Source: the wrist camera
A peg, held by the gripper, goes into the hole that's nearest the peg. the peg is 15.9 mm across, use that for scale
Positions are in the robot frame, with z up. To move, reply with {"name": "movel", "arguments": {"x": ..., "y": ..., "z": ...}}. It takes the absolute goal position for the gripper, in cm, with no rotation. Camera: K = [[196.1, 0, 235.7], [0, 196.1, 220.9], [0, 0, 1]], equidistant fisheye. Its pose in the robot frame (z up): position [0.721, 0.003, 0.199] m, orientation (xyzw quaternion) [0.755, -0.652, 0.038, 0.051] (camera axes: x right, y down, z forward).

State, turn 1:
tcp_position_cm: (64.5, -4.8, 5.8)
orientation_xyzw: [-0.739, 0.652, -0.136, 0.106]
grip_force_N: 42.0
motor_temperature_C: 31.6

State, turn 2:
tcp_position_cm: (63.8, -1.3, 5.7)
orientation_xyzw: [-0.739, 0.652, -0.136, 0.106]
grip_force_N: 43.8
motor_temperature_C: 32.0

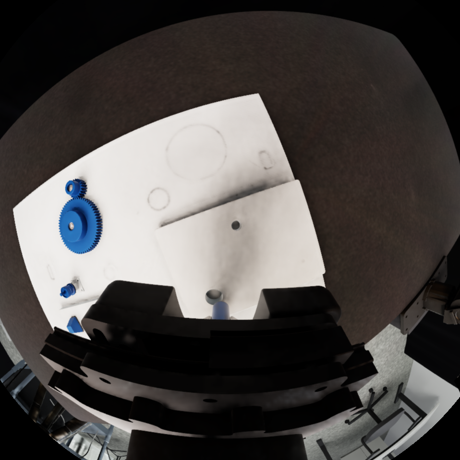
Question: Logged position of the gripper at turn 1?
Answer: (64.5, -4.8, 5.8)
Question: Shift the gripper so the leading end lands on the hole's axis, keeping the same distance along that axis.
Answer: {"name": "movel", "arguments": {"x": 64.5, "y": -0.6, "z": 5.7}}
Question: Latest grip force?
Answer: 43.8 N
